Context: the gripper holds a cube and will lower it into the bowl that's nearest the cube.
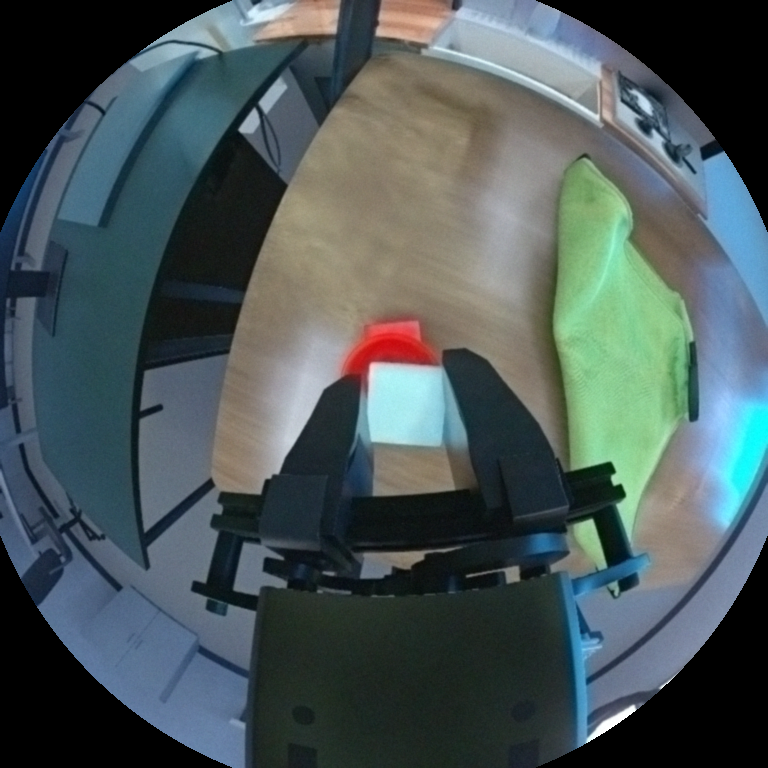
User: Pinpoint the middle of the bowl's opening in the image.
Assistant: (391, 386)
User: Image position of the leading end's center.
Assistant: (406, 396)
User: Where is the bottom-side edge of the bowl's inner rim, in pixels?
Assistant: (391, 430)
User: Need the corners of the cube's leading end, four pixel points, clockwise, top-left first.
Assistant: (377, 362), (440, 366), (434, 429), (373, 425)
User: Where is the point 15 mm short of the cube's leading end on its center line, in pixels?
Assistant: (406, 402)
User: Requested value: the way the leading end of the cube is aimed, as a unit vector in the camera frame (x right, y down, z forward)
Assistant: [0.08, -0.08, 0.99]
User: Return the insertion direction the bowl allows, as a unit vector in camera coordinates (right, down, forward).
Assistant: [0.08, -0.19, 0.98]
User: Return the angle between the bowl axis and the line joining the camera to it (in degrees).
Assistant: 12
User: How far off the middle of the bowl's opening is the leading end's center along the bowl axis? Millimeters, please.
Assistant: Unclear when looking along the axis: about 19 to 33 mm. A side view would settle it.
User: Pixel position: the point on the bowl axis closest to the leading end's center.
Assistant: (388, 398)
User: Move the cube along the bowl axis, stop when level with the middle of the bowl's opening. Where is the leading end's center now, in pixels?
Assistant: (406, 384)
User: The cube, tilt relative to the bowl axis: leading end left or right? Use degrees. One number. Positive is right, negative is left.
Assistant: 0
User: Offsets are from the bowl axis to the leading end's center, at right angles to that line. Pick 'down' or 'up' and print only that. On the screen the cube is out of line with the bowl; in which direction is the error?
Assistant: up
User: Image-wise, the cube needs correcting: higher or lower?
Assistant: Lower
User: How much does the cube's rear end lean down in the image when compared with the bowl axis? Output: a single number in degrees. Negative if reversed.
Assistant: -7
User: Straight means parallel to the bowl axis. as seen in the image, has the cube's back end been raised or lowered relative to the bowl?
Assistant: it's been raised.
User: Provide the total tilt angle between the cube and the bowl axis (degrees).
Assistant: 7
